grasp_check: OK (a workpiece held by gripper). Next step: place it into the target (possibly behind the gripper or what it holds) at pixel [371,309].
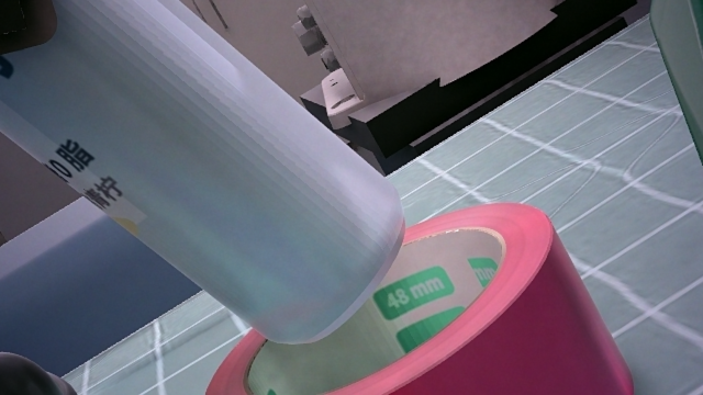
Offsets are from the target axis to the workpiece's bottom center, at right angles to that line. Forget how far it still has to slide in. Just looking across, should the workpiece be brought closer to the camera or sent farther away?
closer
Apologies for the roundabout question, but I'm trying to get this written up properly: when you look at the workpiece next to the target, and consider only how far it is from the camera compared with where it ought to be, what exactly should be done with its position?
Move it closer to the camera
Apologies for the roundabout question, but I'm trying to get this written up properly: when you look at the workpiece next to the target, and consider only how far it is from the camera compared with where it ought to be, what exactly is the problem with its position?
It's too far from the camera
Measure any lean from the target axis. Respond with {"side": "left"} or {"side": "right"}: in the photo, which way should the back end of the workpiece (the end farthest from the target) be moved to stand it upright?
{"side": "right"}
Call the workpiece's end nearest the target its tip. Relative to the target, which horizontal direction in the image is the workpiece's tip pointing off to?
Right
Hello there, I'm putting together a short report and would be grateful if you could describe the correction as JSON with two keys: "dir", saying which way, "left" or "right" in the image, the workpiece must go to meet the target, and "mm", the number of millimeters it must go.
{"dir": "right", "mm": 1}
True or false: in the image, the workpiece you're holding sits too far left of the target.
True
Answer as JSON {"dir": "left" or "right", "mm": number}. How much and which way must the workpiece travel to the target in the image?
{"dir": "right", "mm": 1}
